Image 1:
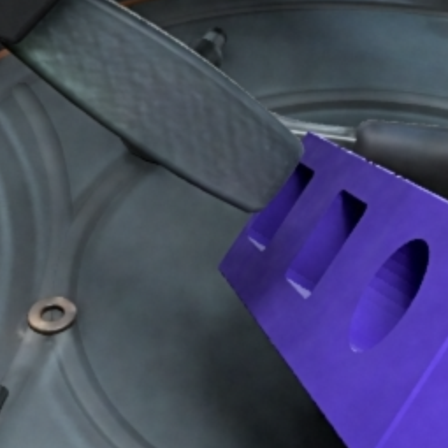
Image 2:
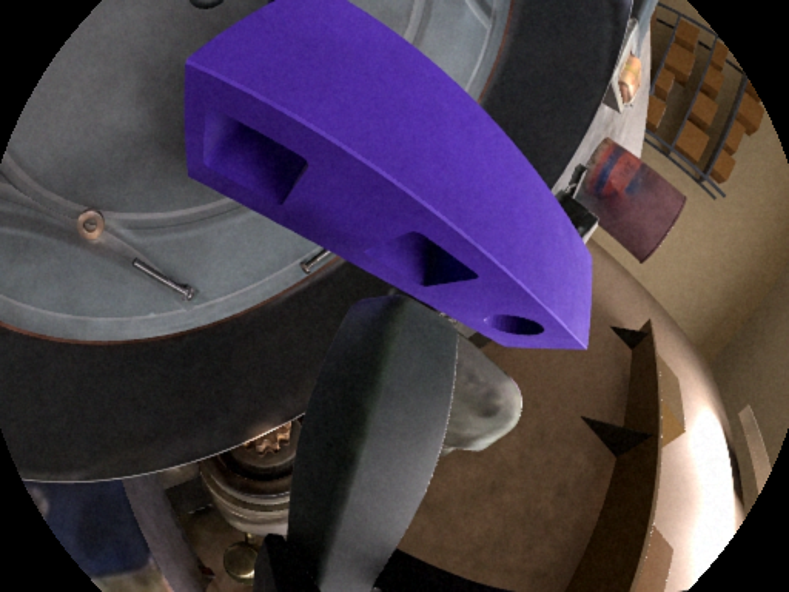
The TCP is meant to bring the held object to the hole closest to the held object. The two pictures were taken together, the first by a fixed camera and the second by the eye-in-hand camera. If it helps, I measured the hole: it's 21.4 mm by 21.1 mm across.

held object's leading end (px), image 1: (281, 178)
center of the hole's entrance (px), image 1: (324, 241)
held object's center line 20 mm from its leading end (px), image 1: (194, 119)
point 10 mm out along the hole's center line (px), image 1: (282, 214)
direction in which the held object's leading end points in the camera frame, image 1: [0.74, 0.54, 0.40]
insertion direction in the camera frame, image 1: [0.76, 0.52, 0.40]
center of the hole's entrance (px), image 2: (420, 263)
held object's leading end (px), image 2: (407, 307)
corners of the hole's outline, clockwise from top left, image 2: (362, 251), (415, 229), (482, 278), (423, 286)
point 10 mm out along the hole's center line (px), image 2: (409, 302)
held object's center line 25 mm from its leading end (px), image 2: (371, 429)
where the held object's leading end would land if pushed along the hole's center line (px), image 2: (423, 251)
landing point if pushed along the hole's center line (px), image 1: (335, 214)
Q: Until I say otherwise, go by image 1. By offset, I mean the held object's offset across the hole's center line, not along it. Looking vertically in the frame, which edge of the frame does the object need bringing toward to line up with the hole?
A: The bottom edge
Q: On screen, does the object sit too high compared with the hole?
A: Yes
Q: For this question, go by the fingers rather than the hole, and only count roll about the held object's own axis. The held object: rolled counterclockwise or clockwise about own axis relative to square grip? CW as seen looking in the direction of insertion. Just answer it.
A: clockwise
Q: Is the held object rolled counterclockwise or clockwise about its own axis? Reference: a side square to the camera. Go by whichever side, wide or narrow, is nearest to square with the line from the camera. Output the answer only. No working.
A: clockwise
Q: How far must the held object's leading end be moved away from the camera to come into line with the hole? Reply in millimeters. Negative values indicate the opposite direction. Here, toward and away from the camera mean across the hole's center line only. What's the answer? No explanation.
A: -3.9
